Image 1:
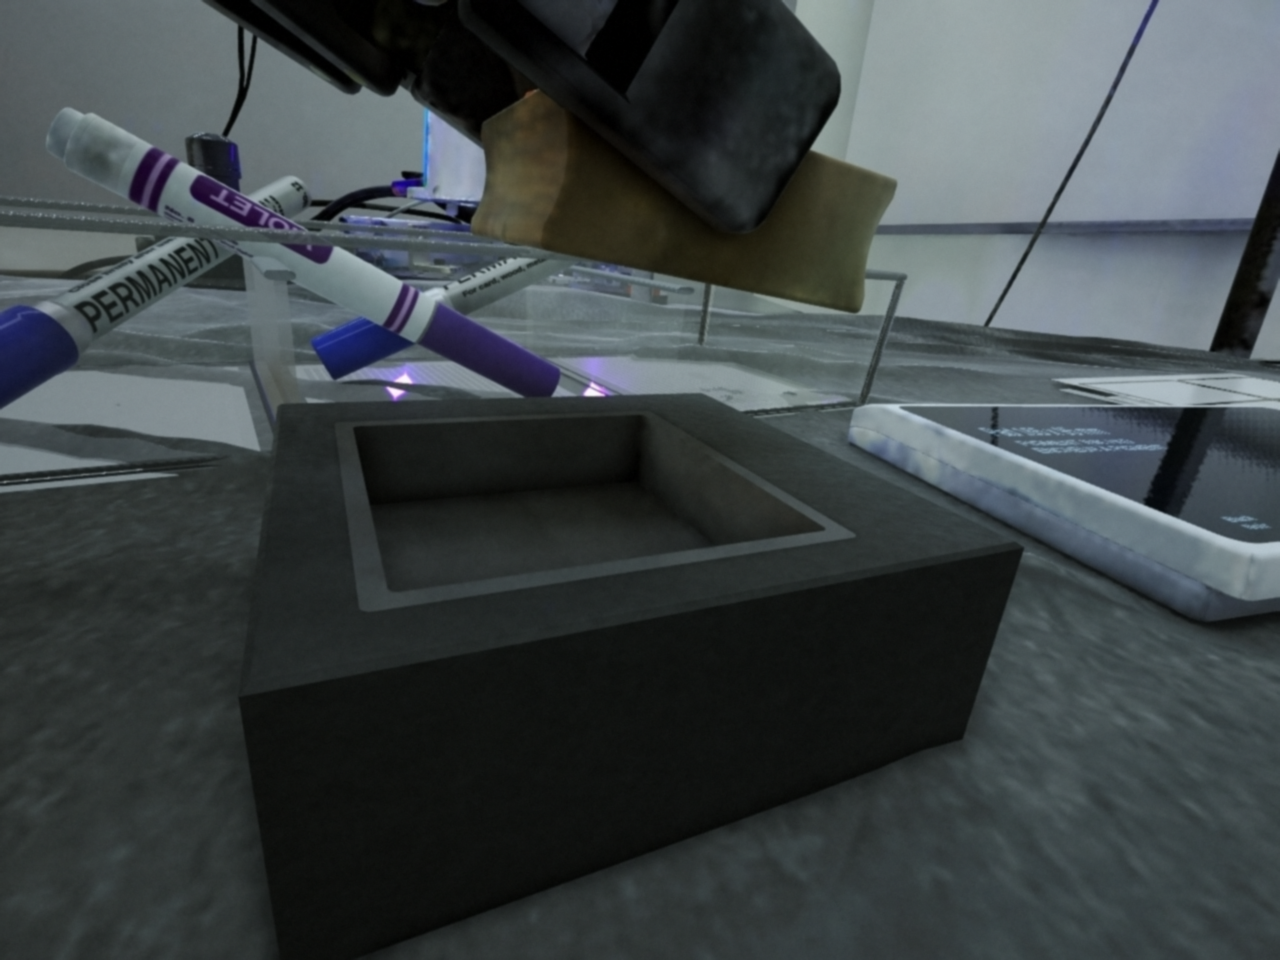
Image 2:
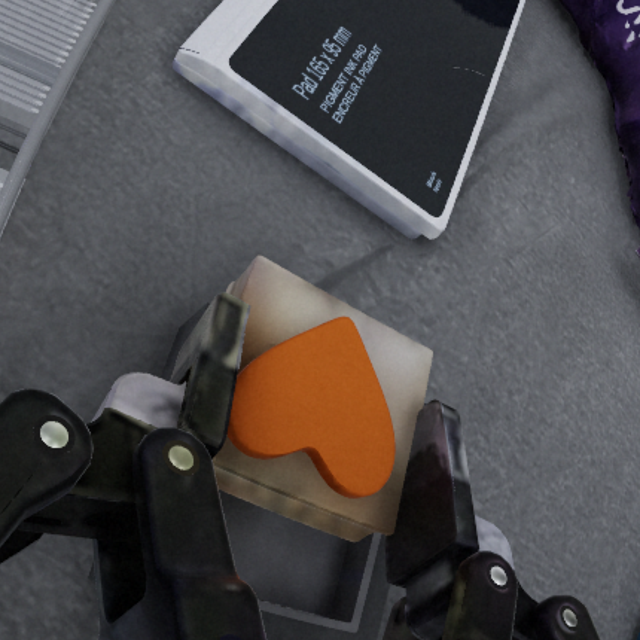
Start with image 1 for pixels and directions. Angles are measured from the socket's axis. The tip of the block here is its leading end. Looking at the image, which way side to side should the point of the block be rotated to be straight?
Right
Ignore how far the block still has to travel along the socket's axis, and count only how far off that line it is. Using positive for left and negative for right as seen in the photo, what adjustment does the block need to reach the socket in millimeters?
+10.4 mm
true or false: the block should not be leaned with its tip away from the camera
false
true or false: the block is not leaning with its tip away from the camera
true
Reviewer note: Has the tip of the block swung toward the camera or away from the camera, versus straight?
The tip has swung 2° toward the camera.
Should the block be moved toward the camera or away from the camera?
toward the camera
